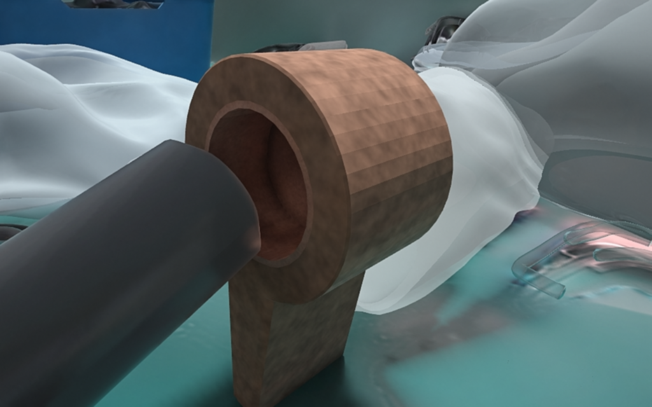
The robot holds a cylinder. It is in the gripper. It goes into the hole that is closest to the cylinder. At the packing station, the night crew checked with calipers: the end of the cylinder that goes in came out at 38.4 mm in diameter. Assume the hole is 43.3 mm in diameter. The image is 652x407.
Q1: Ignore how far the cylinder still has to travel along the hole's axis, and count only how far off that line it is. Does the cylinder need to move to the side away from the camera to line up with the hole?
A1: No

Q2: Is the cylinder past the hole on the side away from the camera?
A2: Yes

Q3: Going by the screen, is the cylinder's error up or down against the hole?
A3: The error is up on the screen.

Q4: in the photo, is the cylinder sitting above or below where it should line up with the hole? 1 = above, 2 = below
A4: 1

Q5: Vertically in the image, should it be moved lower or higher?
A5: Lower

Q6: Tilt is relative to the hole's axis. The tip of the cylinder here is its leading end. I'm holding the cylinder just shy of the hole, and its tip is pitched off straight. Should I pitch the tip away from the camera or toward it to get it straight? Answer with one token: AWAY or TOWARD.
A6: AWAY

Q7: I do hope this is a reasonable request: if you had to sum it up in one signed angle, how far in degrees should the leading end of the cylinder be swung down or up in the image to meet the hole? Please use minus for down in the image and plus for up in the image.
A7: -20°
